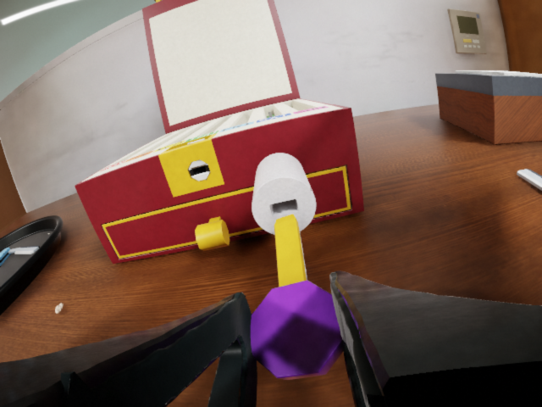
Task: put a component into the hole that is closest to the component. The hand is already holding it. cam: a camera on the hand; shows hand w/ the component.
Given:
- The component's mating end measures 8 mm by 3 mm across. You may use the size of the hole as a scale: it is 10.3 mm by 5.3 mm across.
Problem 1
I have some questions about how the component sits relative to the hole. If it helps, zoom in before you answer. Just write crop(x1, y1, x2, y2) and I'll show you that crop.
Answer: crop(220, 160, 340, 280)
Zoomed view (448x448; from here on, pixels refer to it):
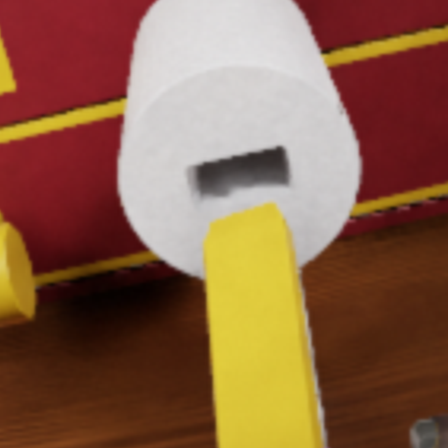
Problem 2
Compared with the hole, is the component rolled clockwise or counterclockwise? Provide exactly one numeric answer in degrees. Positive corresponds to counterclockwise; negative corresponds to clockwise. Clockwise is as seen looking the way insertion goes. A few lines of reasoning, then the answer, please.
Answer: Across its leading end, its midline runs from (209, 225) to (280, 201)
Matched to the hole, that would run from (206, 220) to (282, 206)
So it's rolled about 12° counterclockwise
Answer: +12
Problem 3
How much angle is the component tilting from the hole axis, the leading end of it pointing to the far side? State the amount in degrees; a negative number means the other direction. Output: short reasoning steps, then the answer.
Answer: If it were straight, the component would be seen about 27° from end-on
It's seen about 50° from end-on
Its back end leans 50 - 27 = 23° to the far side, so its leading end points to the near side
Answer: -23
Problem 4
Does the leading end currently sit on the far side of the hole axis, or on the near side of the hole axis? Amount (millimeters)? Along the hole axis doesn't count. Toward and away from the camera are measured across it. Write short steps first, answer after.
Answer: Leading end at (244, 213), hole at (240, 179)
Gap along the axis ≈ 6.8 mm
Pushed straight in, it lands at (240, 182)
Its miss has a component of 3.2 px to the far side
Scale that way ≈ 9.03 px/mm
Offset = 3.2 / 9.03 = 0.4 mm
Answer: 0.4 mm to the far side
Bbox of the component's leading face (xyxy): [206, 196, 281, 230]
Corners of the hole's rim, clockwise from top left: (183, 166), (285, 144), (295, 192), (195, 213)
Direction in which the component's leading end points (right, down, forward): [-0.05, -0.73, 0.68]
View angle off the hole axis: 25 deg
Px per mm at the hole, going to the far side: 9.0
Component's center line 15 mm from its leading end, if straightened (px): (255, 297)
